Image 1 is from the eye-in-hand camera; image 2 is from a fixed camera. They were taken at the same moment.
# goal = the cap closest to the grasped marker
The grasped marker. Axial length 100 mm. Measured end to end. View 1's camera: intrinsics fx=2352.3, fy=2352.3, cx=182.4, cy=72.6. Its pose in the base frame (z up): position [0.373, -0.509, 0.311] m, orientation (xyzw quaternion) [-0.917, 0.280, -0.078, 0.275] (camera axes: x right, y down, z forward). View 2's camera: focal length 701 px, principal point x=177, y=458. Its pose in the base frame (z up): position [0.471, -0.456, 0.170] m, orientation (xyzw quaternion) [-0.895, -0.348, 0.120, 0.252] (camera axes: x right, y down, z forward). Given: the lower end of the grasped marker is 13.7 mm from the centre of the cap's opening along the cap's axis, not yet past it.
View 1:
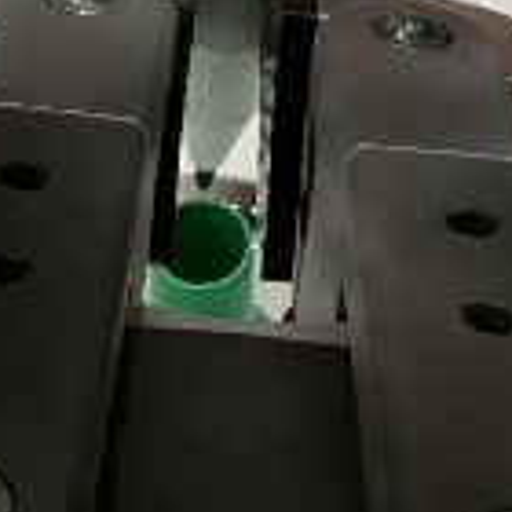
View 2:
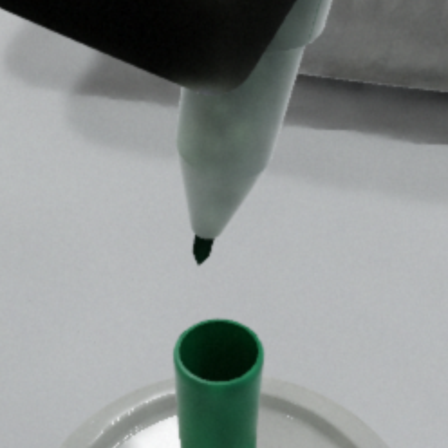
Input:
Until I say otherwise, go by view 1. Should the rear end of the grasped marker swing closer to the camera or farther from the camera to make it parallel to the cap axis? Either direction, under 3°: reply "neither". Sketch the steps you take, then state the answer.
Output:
If it were straight, the grasped marker would be seen about 30° from end-on
It's seen about 39° from end-on
Its rear end leans 39 - 30 = 9° farther from the camera, so its leading end points closer to the camera
=> Closer
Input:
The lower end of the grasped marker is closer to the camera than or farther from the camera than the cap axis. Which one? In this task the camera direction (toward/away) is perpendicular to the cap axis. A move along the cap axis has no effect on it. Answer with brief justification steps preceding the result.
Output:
View 1: leading end at x=202, y=193, cap at x=200, y=243
View 2: leading end at x=198, y=266, cap at x=218, y=350
Let g be the gap along the axis, d the offset away from view 1's camera, and s the offset to the right in view 1
s ≈ 0.2 mm
In view 1 it looks 4.6 mm out along the axis: 0.49 g + 0.87 d = 4.6
In view 2 it looks 8.4 mm out along the axis: 0.66 g + 0.2 d - 0.73 s = 8.4
Solving: g = 13.7 mm, d = -2.4 mm
=> Closer
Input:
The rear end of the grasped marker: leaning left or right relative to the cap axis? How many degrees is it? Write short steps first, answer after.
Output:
Leading end at x=202, y=193
20 mm back along its center line: x=220, y=49
If it were straight, that would be at x=201, y=76
The difference has a component of 19.3 px right
At about 11.51 px/mm, that's 19.3 / 11.51 = 1.7 mm
Its rear end leans asin(1.7 / 20) = 5° that way, so its leading end points left
=> 5° right
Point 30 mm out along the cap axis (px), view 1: x=198, y=77
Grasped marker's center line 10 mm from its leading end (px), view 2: x=215, y=184
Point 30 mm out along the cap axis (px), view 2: x=222, y=106
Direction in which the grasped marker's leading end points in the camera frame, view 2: [-0.13, 0.49, 0.86]
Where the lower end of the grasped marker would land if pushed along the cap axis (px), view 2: x=199, y=356
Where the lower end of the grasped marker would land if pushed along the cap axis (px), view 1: x=202, y=263
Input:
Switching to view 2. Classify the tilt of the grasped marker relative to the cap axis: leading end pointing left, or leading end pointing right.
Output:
Left
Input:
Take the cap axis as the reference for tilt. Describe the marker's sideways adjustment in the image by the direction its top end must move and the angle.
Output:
Left, 10°
